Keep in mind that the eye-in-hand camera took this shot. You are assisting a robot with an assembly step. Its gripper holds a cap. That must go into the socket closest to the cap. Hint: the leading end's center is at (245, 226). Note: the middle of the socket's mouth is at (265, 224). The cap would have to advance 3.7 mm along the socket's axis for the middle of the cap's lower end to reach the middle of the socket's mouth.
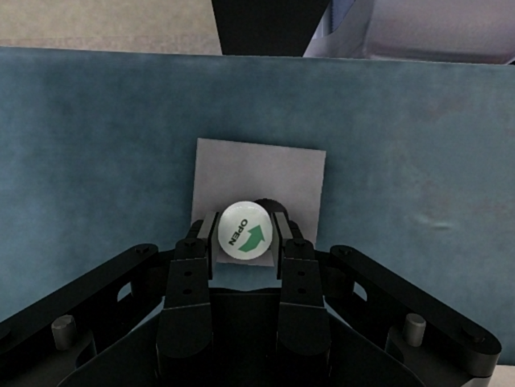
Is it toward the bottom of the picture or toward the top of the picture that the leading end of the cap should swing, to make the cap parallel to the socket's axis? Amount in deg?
Down, 6 deg
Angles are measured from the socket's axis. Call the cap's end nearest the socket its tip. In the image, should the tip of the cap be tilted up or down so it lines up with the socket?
down
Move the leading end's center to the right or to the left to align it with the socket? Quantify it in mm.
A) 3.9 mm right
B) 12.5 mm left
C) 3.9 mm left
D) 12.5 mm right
D
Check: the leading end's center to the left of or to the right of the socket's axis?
Left
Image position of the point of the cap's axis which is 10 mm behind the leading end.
(245, 231)
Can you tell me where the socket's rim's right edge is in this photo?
(291, 224)
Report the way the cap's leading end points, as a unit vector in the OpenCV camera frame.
[-0.04, -0.18, 0.98]
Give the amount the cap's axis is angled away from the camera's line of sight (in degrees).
17 deg
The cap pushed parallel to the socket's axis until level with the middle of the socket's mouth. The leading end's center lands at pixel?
(245, 225)
